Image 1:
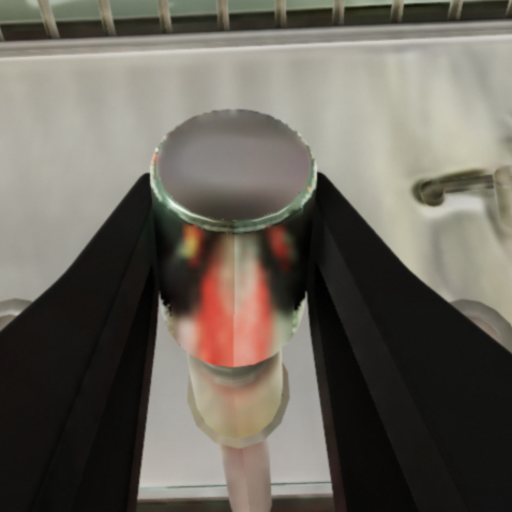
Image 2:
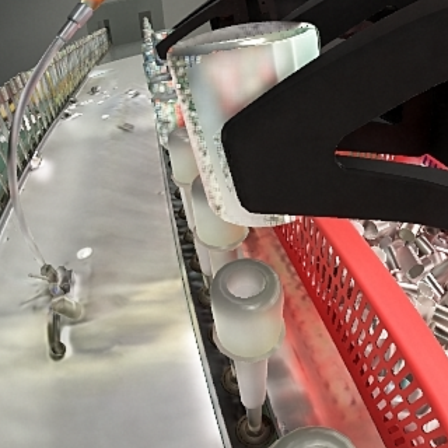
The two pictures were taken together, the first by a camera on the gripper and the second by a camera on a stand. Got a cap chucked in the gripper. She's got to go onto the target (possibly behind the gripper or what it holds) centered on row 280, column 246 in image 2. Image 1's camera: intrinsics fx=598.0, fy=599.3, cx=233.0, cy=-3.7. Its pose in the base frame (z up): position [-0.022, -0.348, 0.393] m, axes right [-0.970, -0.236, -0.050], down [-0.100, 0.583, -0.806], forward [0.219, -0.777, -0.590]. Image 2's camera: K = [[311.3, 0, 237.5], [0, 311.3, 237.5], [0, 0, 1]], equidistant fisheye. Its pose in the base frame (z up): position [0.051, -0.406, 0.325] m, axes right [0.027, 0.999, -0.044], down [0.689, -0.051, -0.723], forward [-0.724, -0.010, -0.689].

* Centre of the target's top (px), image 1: [232, 332]
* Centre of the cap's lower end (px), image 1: [232, 293]
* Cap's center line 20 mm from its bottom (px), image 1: [233, 215]
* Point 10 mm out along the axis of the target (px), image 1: [229, 309]
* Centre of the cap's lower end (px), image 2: [267, 187]
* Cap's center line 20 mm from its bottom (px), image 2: [252, 96]
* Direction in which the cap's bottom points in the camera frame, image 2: [0.18, 0.73, 0.66]
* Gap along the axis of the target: 27.4 mm
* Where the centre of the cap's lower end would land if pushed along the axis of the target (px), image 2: [265, 271]
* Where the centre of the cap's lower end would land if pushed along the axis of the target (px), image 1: [239, 362]

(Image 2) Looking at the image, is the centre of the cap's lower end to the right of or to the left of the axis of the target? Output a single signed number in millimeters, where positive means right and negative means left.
5.1

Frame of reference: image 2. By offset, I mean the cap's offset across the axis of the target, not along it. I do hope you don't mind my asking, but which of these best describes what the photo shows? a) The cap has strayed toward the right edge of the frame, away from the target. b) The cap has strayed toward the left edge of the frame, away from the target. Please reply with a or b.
a

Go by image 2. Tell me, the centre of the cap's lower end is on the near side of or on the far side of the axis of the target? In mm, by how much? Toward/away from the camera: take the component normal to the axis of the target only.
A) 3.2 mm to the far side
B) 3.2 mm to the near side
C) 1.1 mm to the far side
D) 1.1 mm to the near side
A

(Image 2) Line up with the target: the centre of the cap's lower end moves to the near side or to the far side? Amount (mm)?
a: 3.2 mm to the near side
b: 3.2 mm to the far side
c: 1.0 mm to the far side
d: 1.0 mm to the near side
a

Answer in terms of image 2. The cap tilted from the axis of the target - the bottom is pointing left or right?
Right

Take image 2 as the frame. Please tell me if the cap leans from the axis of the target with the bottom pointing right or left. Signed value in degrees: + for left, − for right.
-8
